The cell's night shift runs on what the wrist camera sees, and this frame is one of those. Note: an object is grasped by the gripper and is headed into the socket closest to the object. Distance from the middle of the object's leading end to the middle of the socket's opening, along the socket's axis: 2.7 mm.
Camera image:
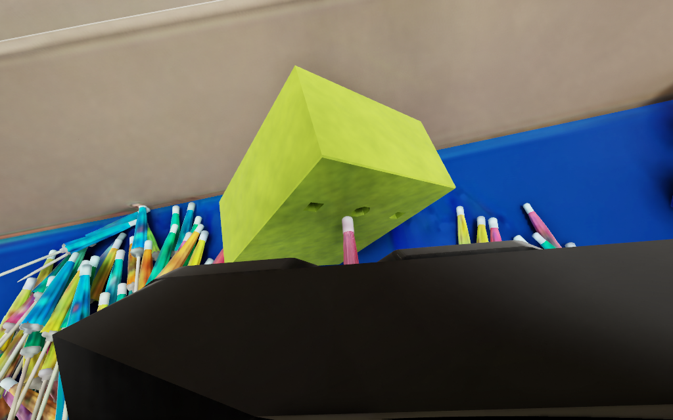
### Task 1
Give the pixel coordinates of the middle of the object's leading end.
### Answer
[347, 217]
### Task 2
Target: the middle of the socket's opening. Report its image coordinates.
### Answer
[360, 211]
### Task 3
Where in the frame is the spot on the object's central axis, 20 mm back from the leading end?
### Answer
[350, 258]
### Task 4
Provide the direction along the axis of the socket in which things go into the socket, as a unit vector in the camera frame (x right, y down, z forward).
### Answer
[-0.26, -0.86, 0.44]
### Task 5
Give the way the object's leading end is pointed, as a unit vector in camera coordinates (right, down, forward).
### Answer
[-0.06, -0.85, 0.52]
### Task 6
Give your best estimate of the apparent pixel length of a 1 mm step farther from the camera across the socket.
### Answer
0.9
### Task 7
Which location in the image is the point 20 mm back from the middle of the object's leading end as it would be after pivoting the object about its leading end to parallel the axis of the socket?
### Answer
[359, 258]
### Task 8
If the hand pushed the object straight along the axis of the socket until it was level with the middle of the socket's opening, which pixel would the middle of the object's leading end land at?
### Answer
[345, 212]
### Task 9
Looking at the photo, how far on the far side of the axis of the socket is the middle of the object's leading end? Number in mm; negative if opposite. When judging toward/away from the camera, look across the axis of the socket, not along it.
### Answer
-4.6
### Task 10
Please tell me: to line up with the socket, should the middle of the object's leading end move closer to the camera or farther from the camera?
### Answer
Farther
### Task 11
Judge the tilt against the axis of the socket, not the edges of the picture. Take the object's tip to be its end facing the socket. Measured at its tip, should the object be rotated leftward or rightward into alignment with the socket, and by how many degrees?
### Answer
Leftward, 10°
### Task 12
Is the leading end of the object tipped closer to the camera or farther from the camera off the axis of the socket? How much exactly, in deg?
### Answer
Farther, 7 degrees
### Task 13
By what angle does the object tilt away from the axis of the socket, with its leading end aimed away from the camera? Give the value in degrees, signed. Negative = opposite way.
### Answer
+7
